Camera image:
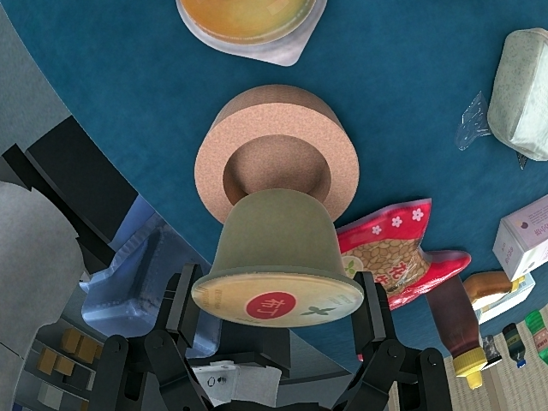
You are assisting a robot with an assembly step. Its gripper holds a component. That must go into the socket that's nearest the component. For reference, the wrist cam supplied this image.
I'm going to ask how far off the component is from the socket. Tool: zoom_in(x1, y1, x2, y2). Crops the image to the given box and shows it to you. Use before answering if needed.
zoom_in(150, 60, 420, 330)
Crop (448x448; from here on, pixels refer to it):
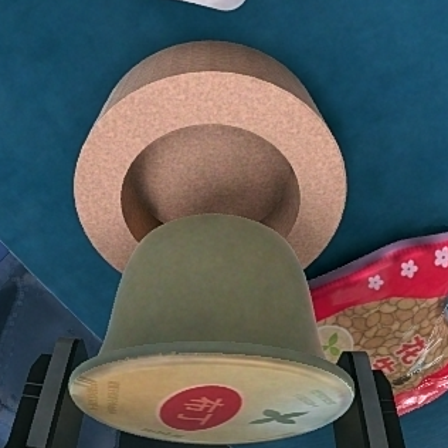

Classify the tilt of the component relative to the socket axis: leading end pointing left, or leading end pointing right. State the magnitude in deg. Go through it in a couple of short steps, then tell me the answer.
Leading end at (214, 266)
50 mm back along its center line: (211, 413)
If it were straight, that would be at (216, 399)
The difference has a component of 5.8 px left
At about 3.8 px/mm, that's 5.8 / 3.8 = 1.5 mm
Its back end leans asin(1.5 / 50) = 2° that way, so its leading end points right
Answer: Right, 2 degrees

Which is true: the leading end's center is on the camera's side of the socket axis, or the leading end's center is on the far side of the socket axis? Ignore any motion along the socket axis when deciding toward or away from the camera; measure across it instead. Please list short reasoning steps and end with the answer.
Leading end at (214, 266), socket at (210, 206)
Gap along the axis ≈ 19.1 mm
Pushed straight in, it lands at (213, 230)
Its miss has a component of 23.8 px away from the camera
Scale that way ≈ 2.24 px/mm
Offset = 23.8 / 2.24 = 10.6 mm
Answer: Far side

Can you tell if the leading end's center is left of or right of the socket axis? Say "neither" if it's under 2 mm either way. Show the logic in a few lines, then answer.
Leading end at (214, 266), socket at (210, 206)
Gap along the axis ≈ 19.1 mm
Pushed straight in, it lands at (213, 230)
Its miss has a component of 2.8 px right
Scale that way ≈ 2.79 px/mm
Offset = 2.8 / 2.79 = 1.0 mm
Answer: neither

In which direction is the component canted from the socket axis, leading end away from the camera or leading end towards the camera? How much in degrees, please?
Towards, 10 degrees

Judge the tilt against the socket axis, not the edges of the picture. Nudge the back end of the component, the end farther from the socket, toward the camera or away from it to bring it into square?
Toward the camera
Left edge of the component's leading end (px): (135, 265)
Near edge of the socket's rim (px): (208, 123)
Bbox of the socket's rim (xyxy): [121, 123, 299, 272]
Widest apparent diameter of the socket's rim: 179 px
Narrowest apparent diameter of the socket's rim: 148 px
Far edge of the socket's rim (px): (211, 272)
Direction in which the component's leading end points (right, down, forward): [0.03, -0.77, 0.64]
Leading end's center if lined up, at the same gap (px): (210, 241)
